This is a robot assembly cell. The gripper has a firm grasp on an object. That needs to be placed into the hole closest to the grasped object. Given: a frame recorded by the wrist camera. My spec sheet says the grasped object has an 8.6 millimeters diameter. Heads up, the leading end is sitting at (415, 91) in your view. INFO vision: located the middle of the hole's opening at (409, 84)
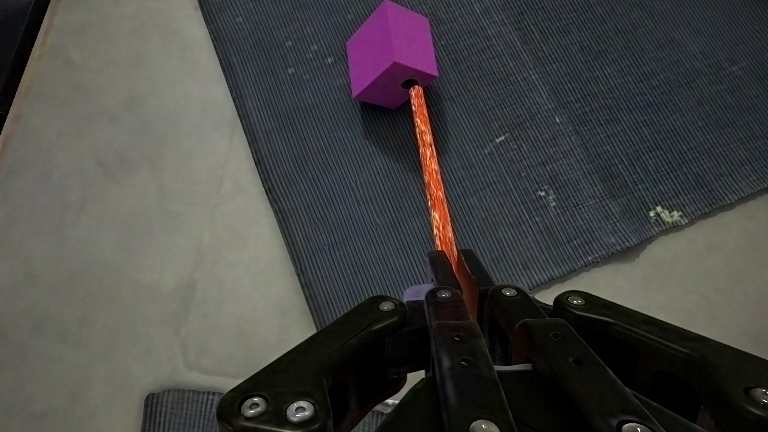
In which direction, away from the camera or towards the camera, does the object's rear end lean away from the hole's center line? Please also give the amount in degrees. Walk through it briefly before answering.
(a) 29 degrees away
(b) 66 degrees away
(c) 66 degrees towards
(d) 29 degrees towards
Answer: If it were straight, the object would be seen about 61° from end-on
It's seen about 32° from end-on
Its rear end leans 61 - 32 = 29° towards the camera, so its leading end points away from the camera
Final answer: d

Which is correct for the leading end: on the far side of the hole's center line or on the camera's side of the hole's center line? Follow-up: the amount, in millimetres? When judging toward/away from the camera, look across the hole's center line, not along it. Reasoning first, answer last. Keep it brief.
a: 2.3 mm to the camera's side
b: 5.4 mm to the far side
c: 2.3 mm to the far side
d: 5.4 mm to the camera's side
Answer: Leading end at (415, 91), hole at (409, 84)
Gap along the axis ≈ 8.9 mm
Pushed straight in, it lands at (413, 79)
Its miss has a component of 4.4 px towards the camera
Scale that way ≈ 0.81 px/mm
Offset = 4.4 / 0.81 = 5.4 mm
Final answer: d

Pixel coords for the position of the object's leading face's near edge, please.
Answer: (414, 85)

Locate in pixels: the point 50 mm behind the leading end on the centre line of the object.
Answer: (425, 139)

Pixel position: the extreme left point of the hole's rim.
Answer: (400, 86)

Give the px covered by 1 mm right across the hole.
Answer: 1.5

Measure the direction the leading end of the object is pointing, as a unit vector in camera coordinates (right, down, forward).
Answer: [-0.05, -0.75, 0.66]

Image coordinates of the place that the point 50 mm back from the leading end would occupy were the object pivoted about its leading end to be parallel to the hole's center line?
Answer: (427, 162)
